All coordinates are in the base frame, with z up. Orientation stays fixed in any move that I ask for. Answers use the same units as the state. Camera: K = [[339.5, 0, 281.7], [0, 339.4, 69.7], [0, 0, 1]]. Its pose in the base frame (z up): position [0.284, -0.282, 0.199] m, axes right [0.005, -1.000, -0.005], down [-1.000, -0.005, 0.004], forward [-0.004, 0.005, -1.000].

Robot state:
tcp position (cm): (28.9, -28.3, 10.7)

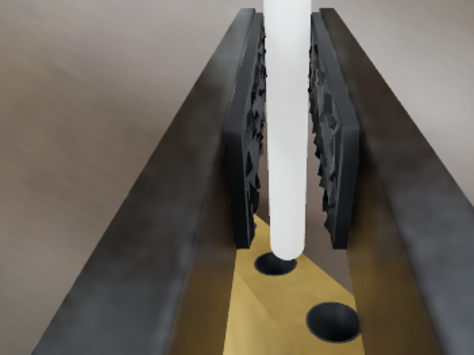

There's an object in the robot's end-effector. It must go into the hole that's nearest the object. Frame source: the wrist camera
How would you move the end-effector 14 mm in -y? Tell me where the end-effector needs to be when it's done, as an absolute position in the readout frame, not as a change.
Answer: (28.9, -29.7, 10.7)
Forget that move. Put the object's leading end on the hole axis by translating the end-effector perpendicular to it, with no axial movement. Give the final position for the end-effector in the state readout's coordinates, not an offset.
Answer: (28.9, -27.9, 10.9)
